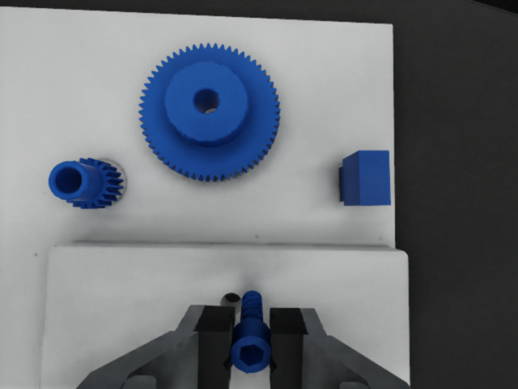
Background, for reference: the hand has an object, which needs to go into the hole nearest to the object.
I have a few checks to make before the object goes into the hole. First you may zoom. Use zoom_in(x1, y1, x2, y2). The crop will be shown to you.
zoom_in(200, 250, 310, 360)
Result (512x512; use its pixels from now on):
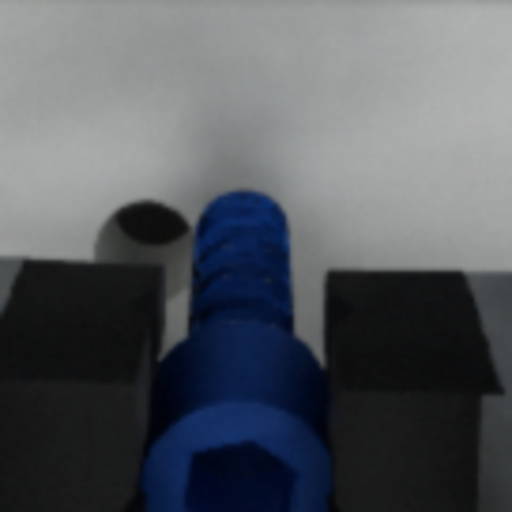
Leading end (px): (241, 229)
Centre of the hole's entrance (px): (145, 253)
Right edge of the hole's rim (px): (196, 258)
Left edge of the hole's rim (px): (94, 249)
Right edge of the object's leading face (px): (289, 232)
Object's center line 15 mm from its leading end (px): (240, 346)
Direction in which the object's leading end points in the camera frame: [-0.02, -0.17, 0.99]
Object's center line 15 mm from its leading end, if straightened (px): (243, 302)
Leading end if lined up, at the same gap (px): (143, 264)
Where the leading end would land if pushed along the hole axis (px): (241, 219)
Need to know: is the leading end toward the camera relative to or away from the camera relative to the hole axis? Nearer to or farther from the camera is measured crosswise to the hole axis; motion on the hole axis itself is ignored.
Toward
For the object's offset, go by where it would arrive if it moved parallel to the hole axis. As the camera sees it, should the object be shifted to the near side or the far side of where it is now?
the far side
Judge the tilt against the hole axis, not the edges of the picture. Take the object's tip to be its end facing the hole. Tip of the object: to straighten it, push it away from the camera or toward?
Away
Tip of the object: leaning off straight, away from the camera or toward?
Toward
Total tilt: 13°
